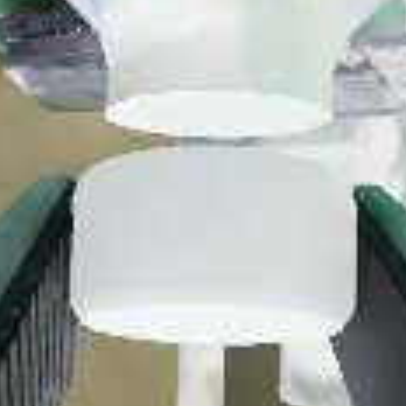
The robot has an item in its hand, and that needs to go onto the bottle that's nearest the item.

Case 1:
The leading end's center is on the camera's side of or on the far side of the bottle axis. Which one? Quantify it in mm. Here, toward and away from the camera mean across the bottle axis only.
Unclear from this view: somewhere between 5 mm to the camera's side and 5 mm to the far side. I'd look again from closer, or from another side.
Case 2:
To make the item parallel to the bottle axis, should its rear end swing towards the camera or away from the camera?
Away
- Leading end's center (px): (214, 195)
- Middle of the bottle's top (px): (218, 117)
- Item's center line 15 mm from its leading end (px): (211, 311)
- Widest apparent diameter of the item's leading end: 278 px
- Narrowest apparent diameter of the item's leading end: 88 px
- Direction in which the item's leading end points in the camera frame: [0.04, -0.97, 0.25]
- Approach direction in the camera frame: [0.03, -1.00, 0.05]
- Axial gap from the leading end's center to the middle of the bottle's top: 11 mm
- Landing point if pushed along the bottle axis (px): (216, 112)
